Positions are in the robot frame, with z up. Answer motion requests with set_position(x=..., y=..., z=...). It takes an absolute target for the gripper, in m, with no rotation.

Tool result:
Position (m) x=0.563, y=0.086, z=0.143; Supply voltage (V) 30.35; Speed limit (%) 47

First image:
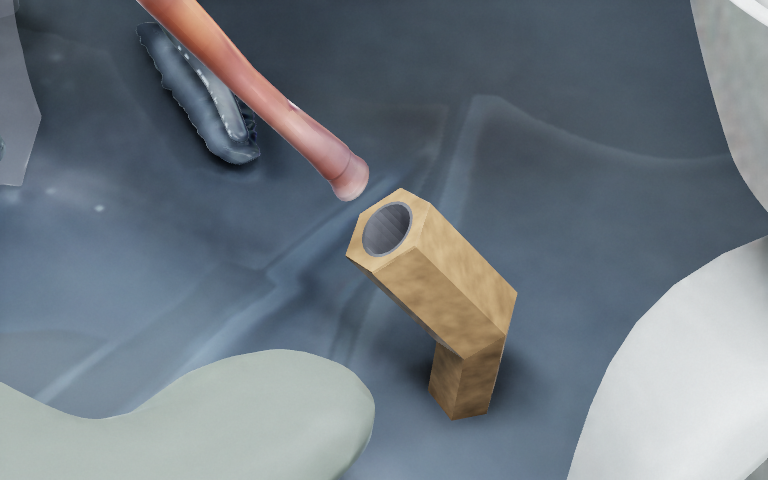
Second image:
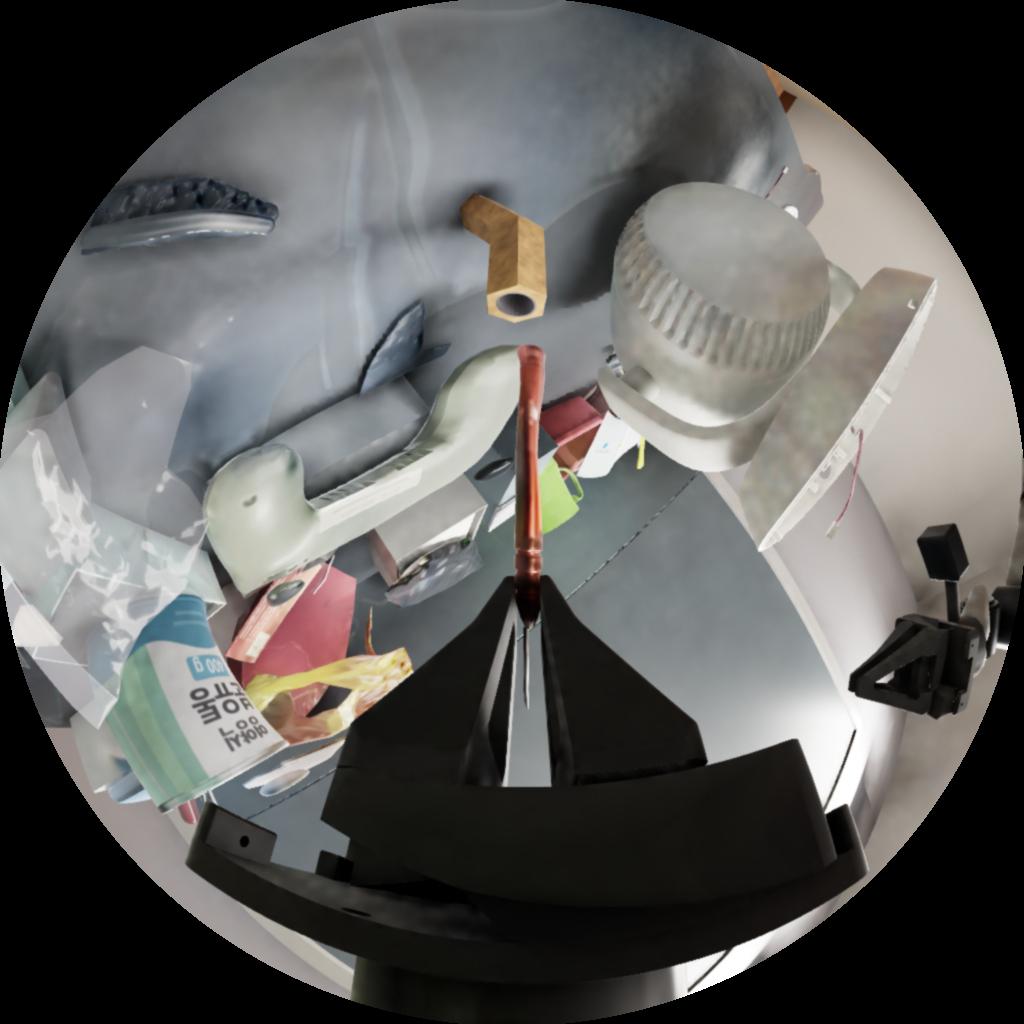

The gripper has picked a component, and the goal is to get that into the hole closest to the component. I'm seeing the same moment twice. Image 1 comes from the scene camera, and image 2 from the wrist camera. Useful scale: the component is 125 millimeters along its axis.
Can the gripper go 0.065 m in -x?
set_position(x=0.498, y=0.086, z=0.143)

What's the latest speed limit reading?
47%
